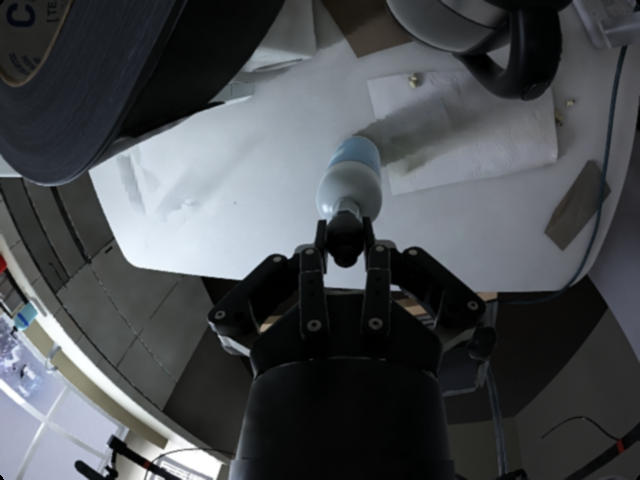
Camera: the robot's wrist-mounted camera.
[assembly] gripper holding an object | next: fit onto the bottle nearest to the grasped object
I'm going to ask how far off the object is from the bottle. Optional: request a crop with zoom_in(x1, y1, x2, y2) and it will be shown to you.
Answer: zoom_in(290, 170, 400, 280)
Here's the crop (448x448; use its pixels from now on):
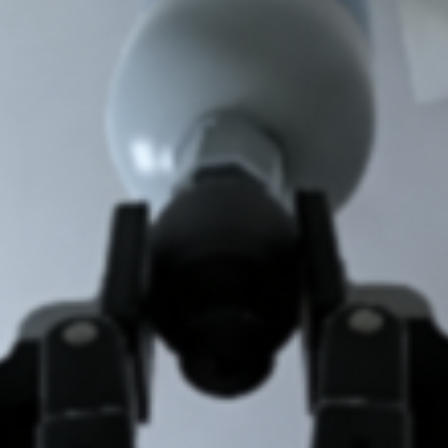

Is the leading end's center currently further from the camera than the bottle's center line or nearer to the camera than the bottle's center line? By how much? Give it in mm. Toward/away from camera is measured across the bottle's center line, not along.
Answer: 4.9 mm nearer

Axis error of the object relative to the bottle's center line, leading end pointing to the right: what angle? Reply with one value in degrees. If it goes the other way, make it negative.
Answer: -6

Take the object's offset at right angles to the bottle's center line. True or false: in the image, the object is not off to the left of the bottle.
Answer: True

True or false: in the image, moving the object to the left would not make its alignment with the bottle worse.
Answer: True

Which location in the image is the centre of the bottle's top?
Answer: [224, 204]

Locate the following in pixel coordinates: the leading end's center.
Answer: [224, 243]

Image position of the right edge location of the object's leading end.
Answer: [297, 253]

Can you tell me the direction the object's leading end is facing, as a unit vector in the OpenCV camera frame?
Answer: [0.06, -0.56, 0.83]

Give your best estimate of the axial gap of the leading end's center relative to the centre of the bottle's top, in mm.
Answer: 23.1

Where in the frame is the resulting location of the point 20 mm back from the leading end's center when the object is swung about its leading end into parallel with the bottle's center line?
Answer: [212, 304]

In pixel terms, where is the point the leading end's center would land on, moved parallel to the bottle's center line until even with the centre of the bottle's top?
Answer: [235, 184]

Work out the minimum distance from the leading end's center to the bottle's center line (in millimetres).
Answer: 5.1
